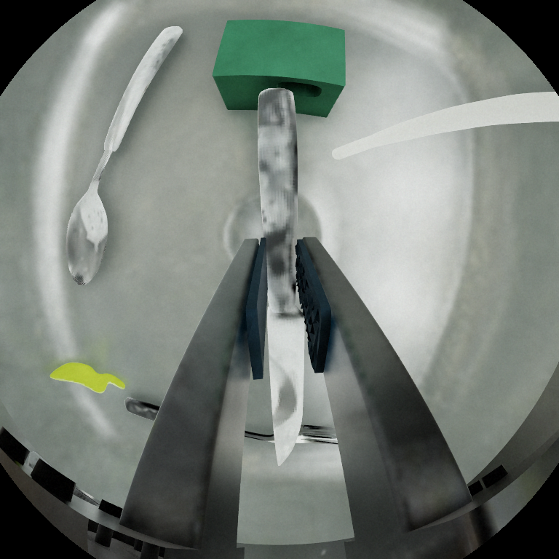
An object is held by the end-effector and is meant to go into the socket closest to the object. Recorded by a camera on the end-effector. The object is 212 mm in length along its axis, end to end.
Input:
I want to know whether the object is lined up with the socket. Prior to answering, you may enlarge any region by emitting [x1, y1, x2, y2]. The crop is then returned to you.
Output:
[220, 40, 370, 190]
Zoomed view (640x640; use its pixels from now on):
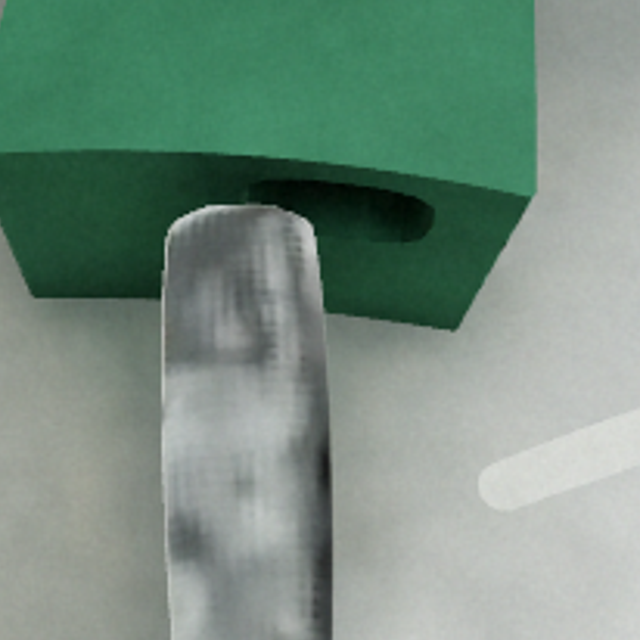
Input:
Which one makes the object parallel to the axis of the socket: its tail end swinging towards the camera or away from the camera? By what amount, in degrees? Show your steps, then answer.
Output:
If it were straight, the object would be seen about 58° from end-on
It's seen about 54° from end-on
Its tail end leans 58 - 54 = 4° towards the camera, so its leading end points away from the camera
Final answer: 4° away
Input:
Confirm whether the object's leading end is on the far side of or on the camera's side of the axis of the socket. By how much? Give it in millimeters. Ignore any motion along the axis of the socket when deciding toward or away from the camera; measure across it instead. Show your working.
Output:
Leading end at [240, 214], socket at [337, 211]
Gap along the axis ≈ 3.1 mm
Pushed straight in, it lands at [243, 192]
Its miss has a component of 9.9 px towards the camera
Scale that way ≈ 4.53 px/mm
Offset = 9.9 / 4.53 = 2.2 mm
Final answer: 2.2 mm to the camera's side
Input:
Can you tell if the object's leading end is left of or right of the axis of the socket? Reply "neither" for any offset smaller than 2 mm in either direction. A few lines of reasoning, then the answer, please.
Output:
Leading end at [240, 214], socket at [337, 211]
Gap along the axis ≈ 3.1 mm
Pushed straight in, it lands at [243, 192]
Its miss has a component of 95.8 px left
Scale that way ≈ 9.33 px/mm
Offset = 95.8 / 9.33 = 10.3 mm
Final answer: left
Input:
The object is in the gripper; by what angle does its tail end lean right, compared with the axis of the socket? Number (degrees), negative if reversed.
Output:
6
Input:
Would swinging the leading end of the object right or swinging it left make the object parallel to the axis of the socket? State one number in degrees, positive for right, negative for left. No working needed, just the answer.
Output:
6
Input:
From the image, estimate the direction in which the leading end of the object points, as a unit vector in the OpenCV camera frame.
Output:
[-0.02, -0.98, -0.19]
